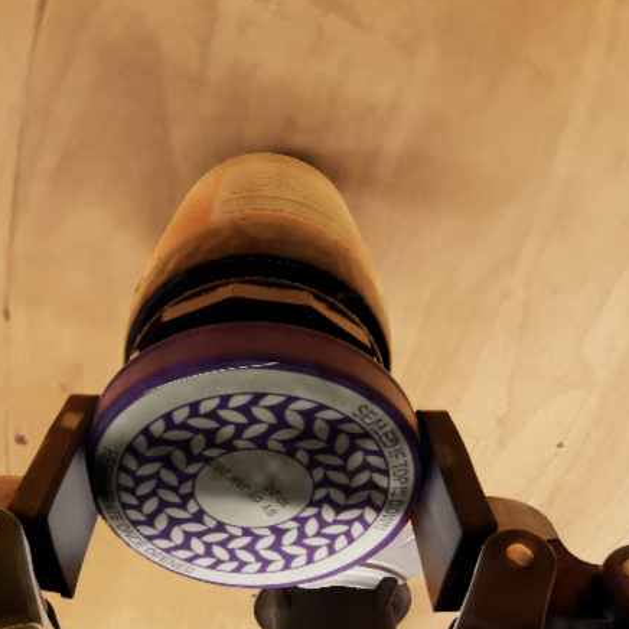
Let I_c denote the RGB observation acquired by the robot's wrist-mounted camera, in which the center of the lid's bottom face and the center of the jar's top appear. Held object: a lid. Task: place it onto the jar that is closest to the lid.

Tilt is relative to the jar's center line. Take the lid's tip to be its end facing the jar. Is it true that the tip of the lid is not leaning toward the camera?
No
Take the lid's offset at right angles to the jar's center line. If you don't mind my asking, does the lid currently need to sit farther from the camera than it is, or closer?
closer
